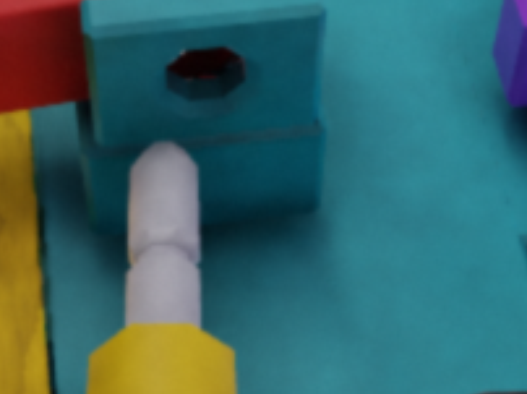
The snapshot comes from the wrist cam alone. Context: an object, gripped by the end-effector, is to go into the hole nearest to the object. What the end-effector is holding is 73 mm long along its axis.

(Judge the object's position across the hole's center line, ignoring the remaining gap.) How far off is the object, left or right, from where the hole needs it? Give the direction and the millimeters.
6.3 mm left
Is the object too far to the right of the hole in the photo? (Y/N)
N
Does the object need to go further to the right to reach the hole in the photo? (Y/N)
Y
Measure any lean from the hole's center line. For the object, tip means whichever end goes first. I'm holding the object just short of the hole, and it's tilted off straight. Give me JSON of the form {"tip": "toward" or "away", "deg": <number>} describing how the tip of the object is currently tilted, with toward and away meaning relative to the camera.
{"tip": "away", "deg": 13}
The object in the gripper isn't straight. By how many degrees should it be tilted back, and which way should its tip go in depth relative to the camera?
13°, tip toward the camera
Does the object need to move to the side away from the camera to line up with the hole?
No
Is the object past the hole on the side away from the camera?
Yes
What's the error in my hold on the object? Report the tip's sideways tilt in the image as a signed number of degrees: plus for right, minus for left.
4°
